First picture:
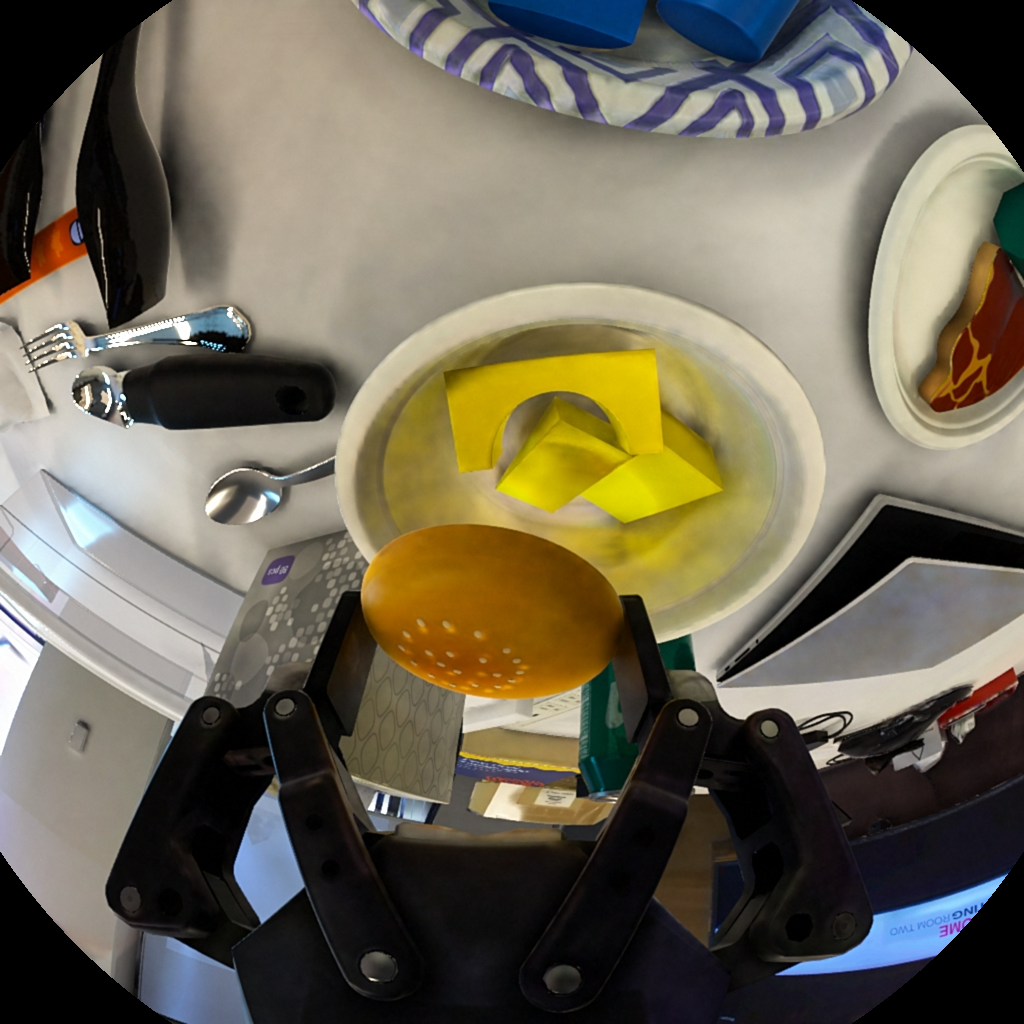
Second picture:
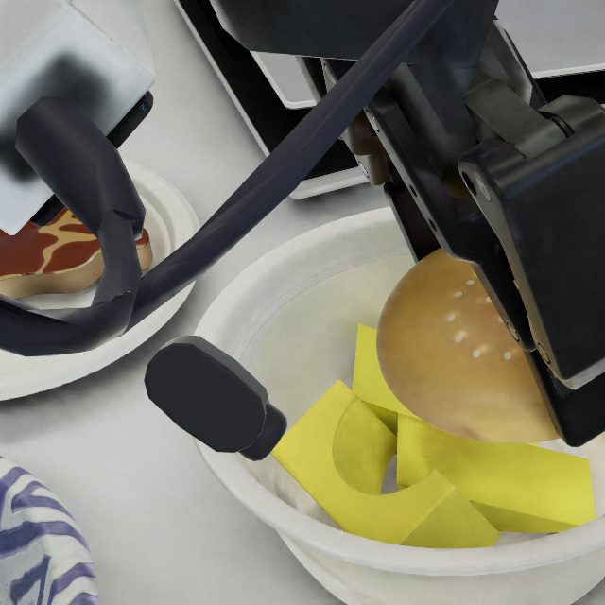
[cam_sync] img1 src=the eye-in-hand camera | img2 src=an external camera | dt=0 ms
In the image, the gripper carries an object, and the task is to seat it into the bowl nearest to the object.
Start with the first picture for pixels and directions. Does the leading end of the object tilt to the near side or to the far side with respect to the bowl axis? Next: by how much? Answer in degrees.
3° to the far side
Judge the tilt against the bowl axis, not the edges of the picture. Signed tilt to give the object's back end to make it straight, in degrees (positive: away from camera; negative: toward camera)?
+3°
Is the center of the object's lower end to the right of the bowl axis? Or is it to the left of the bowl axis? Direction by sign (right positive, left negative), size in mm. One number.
-25.1
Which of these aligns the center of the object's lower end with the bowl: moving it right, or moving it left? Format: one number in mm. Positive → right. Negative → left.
25.1
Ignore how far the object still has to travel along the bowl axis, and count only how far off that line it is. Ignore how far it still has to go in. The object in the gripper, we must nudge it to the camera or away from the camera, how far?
To the camera, 7.6 mm.
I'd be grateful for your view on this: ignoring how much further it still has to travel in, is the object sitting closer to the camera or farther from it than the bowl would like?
farther
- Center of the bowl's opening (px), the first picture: (582, 541)
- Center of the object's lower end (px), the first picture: (491, 613)
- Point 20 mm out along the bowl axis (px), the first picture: (582, 597)
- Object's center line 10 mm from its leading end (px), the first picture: (487, 643)
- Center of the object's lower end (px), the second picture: (518, 344)
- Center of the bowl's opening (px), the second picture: (450, 361)
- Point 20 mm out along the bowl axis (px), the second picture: (449, 307)
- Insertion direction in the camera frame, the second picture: [0.07, 0.77, 0.63]
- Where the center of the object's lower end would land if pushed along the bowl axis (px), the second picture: (517, 406)
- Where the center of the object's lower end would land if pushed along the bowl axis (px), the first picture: (500, 551)
